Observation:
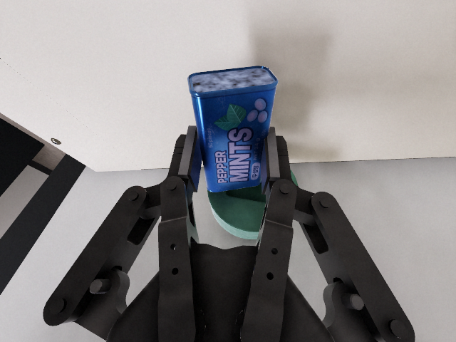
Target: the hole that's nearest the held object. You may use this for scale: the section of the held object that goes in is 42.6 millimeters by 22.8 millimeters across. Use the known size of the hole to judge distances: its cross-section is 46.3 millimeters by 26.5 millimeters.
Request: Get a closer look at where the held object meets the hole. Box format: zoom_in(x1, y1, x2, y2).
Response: zoom_in(160, 50, 370, 260)
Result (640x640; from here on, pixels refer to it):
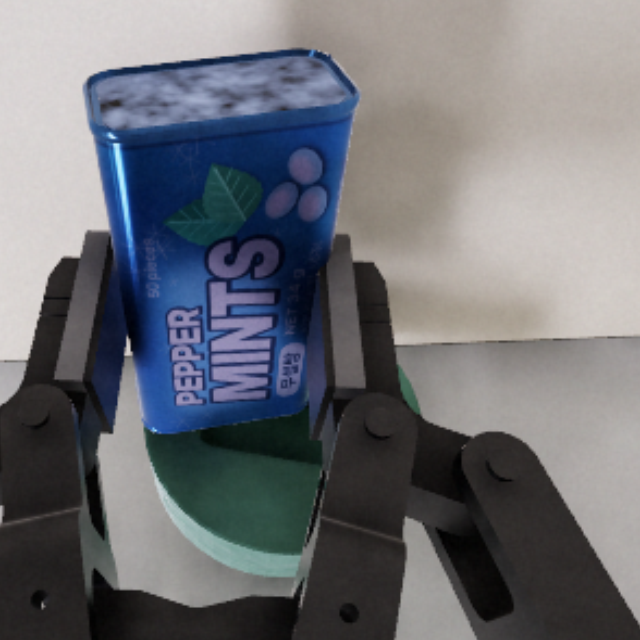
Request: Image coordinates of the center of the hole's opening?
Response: [282, 413]
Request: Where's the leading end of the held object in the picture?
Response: [220, 389]
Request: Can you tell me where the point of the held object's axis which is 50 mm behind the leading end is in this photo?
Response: [224, 227]
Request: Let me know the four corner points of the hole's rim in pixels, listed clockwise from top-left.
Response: [208, 360], [370, 385], [364, 473], [189, 442]
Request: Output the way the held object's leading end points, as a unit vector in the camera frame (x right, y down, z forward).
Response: [0.01, 0.65, 0.76]
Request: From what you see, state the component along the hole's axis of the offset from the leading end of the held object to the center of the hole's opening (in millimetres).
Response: 13.1 mm
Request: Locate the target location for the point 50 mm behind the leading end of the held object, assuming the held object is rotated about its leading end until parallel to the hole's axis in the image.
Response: [221, 258]
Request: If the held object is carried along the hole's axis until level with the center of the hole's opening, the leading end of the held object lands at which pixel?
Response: [220, 412]
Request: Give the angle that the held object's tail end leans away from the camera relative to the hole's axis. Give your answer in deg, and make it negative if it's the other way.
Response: 10
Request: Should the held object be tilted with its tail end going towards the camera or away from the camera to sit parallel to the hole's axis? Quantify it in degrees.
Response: Towards, 10°
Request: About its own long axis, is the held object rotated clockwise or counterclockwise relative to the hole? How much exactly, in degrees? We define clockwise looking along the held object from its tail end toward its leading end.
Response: Counterclockwise, 22°
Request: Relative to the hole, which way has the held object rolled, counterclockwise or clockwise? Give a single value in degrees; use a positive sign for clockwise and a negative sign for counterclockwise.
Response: -22
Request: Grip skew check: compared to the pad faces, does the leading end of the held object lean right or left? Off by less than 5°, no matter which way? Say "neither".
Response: neither
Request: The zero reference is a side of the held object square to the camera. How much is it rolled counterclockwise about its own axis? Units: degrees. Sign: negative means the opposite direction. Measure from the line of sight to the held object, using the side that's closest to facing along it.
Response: 12
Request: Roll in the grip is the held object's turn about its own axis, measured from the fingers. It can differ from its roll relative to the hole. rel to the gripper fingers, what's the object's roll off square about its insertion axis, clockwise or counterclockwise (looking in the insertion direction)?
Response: counterclockwise
